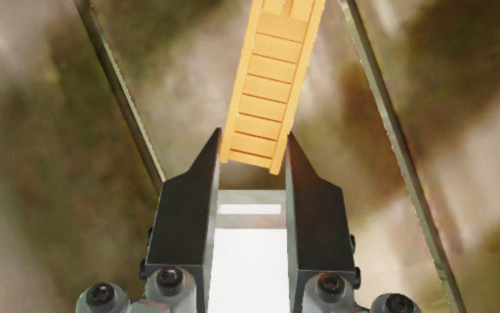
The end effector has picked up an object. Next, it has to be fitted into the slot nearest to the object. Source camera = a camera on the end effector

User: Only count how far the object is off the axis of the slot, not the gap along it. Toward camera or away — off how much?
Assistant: 2 mm away from the camera.
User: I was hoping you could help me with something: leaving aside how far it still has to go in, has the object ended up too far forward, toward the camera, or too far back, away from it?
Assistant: back
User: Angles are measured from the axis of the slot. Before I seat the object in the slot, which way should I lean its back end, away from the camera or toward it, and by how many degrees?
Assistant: Away from the camera, by 4 degrees.
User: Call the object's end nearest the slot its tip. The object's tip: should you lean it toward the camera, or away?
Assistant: toward
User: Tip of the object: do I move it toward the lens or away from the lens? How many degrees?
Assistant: Toward the lens, 4°
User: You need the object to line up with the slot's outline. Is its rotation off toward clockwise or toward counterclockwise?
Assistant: It's off toward counterclockwise.
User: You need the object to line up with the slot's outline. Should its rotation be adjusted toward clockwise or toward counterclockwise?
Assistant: It should be adjusted toward clockwise.
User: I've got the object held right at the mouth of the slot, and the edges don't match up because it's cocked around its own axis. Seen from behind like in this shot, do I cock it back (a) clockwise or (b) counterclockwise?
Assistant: a
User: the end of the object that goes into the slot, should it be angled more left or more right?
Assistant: right
